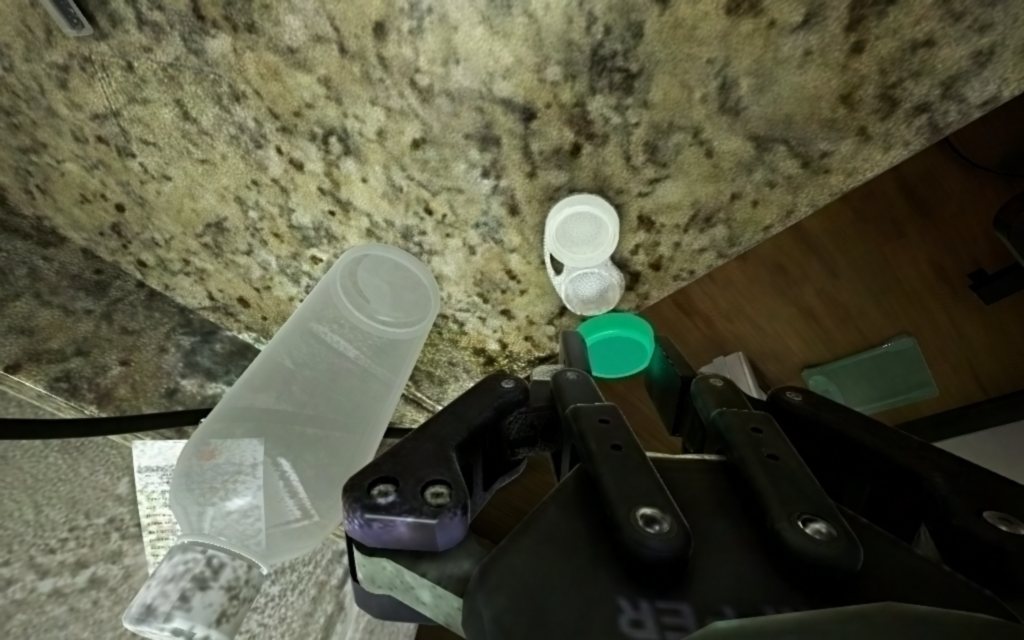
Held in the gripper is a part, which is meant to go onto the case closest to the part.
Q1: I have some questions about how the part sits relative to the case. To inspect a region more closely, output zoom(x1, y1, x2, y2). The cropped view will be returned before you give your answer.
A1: zoom(510, 200, 740, 430)
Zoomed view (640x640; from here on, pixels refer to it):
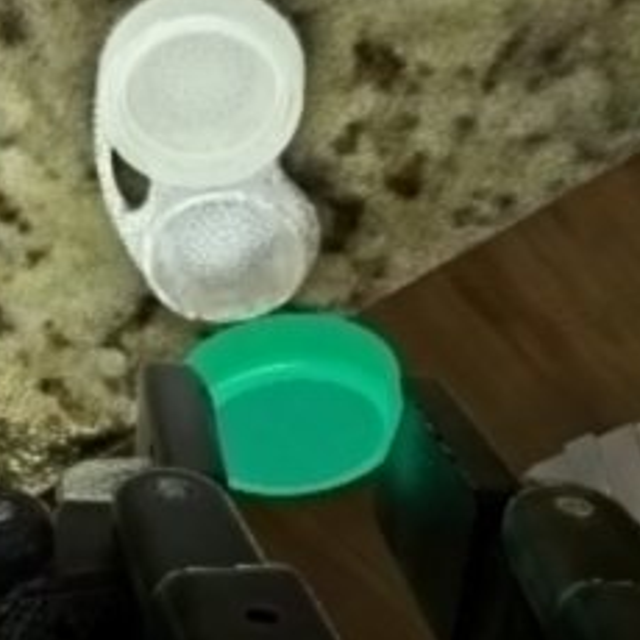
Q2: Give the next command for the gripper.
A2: Swing the part's tail end 4° to the left and 7° nearer to the camera, pivoting on its leading end. Move the part 9 mm to the left and 6 mm further from the camera. Then slide it straight on.
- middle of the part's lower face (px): (284, 387)
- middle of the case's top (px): (224, 261)
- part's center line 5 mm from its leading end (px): (288, 415)
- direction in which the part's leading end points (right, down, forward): [0.05, -0.75, 0.66]
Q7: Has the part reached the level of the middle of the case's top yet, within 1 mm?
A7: no
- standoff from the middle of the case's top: 37 mm
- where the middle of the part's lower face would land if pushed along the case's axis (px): (277, 230)
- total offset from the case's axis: 11 mm
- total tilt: 8°
